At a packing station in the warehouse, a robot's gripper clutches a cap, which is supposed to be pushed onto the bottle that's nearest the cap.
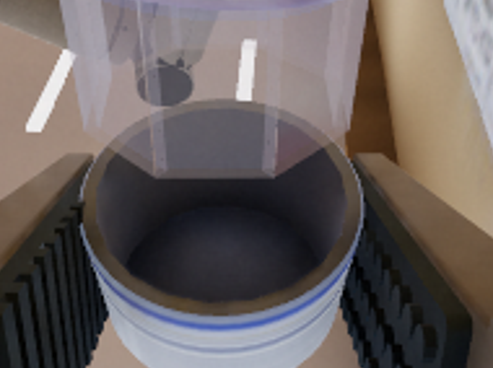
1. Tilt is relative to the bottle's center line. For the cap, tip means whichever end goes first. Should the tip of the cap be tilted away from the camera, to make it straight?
Yes
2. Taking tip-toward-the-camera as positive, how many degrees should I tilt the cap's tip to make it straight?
-12 degrees
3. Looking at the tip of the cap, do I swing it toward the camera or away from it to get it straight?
Away
